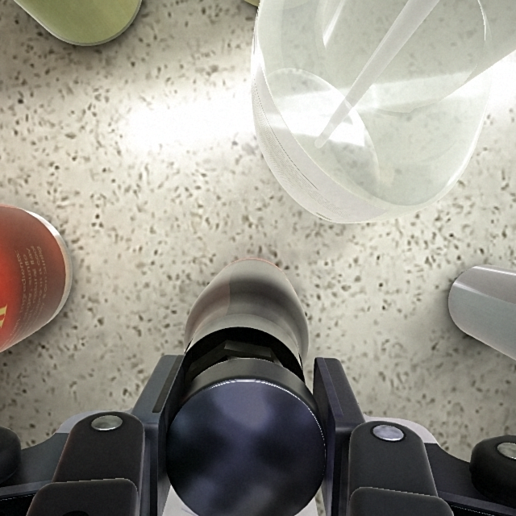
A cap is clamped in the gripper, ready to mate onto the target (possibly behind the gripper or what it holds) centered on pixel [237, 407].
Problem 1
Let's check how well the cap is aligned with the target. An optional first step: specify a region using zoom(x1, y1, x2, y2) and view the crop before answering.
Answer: zoom(160, 260, 410, 510)
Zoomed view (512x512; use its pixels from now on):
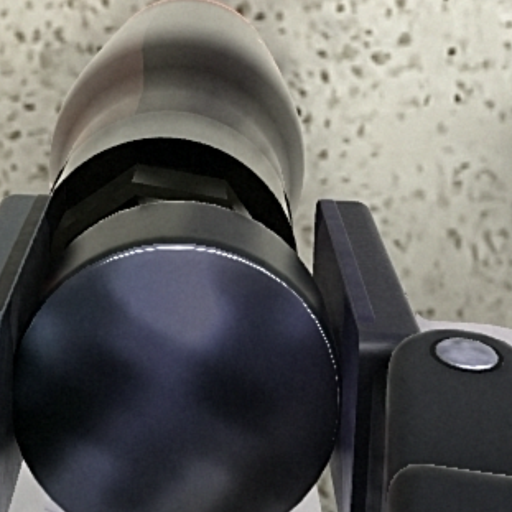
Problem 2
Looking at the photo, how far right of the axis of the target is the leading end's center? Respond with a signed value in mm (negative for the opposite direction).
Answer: 2.7
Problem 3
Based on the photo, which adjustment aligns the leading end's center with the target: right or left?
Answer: Left
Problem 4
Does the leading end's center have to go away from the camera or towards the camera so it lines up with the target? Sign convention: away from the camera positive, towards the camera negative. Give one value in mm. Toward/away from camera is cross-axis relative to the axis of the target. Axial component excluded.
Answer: -3.3
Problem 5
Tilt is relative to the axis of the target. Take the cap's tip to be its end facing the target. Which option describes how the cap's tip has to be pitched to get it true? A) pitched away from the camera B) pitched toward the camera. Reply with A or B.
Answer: A
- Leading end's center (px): (179, 343)
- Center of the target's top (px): (159, 301)
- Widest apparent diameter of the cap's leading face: 302 px
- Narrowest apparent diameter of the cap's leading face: 284 px
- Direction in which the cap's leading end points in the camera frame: [0.01, -0.13, 0.99]
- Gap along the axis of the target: 2.9 mm
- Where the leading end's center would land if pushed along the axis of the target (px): (180, 332)
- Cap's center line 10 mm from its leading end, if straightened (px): (176, 384)
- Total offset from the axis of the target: 4.2 mm
